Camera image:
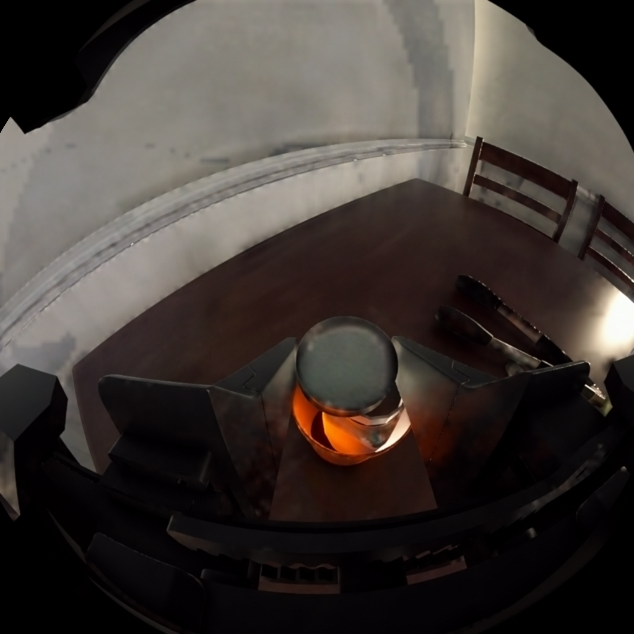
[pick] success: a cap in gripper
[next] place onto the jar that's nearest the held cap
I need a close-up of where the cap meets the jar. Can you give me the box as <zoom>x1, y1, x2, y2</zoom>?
<zoom>240, 270, 450, 480</zoom>
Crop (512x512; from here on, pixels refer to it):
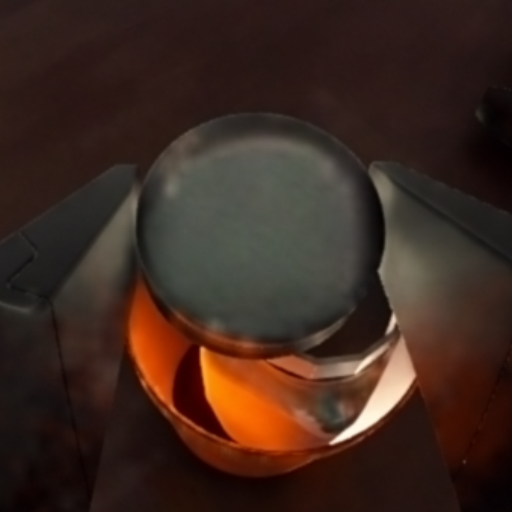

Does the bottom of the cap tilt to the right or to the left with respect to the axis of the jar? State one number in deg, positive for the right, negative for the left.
-3

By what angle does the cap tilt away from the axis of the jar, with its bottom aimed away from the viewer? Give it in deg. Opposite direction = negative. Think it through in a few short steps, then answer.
If it were straight, the cap would be seen about 30° from end-on
It's seen about 22° from end-on
Its tail end leans 30 - 22 = 8° toward the viewer, so its bottom points away from the viewer
Answer: +8

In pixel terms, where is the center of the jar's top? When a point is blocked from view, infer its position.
(326, 283)

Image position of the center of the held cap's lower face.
(255, 246)

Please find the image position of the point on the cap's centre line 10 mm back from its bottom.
(261, 223)

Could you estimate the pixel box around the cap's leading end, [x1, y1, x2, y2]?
[138, 145, 369, 360]

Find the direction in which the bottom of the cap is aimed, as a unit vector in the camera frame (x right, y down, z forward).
[0.00, 0.56, 0.83]

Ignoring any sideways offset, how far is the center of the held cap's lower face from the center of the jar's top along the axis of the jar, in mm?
16.1 mm

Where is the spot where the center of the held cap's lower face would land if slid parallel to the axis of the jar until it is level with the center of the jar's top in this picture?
(249, 285)

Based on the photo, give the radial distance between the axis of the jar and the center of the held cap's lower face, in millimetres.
15.9 mm
